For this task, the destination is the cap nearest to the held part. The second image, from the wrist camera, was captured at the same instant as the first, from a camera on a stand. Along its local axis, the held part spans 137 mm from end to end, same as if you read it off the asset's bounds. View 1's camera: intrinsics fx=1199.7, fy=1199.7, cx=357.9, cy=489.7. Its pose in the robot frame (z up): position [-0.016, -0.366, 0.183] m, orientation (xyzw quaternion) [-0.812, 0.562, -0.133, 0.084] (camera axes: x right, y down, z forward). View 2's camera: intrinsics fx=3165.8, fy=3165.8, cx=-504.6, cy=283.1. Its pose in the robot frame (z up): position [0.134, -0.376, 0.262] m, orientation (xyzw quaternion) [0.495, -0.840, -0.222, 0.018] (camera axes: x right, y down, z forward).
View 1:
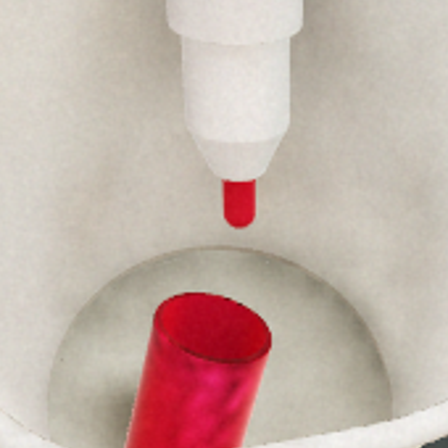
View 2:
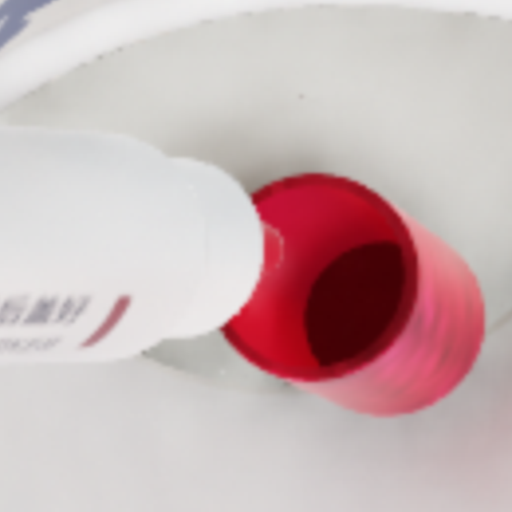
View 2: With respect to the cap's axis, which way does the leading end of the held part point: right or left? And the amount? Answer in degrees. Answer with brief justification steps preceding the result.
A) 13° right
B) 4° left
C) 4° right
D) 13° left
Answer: Leading end at (264, 249)
30 mm back along its center line: (57, 245)
If it were straight, that would be at (158, 187)
The difference has a component of 106.2 px left
At about 15.91 px/mm, that's 106.2 / 15.91 = 6.7 mm
Its tail end leans asin(6.7 / 30) = 13° that way, so its leading end points right
Answer: A
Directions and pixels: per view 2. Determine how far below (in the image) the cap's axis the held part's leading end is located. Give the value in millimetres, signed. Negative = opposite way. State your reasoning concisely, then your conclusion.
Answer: Leading end at (264, 249), cap at (310, 276)
Gap along the axis ≈ 15.1 mm
Pushed straight in, it lands at (308, 275)
Its miss has a component of 1.1 px up in the image
Scale that way ≈ 13.37 px/mm
Offset = 1.1 / 13.37 = 0.1 mm
Answer: -0.1
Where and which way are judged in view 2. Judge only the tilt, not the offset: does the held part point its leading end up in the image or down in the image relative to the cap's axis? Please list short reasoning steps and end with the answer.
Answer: Leading end at (264, 249)
30 mm back along its center line: (57, 245)
If it were straight, that would be at (158, 187)
The difference has a component of 49.0 px down in the image
At about 15.95 px/mm, that's 49.0 / 15.95 = 3.1 mm
Its tail end leans asin(3.1 / 30) = 6° that way, so its leading end points up in the image
Answer: Up
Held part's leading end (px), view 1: (239, 225)
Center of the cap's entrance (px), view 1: (214, 326)
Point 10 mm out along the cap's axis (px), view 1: (231, 261)
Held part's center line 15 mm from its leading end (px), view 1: (237, 104)
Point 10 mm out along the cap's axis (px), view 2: (282, 259)
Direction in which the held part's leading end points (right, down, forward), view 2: [0.62, 0.00, 0.78]
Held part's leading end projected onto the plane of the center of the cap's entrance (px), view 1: (214, 325)
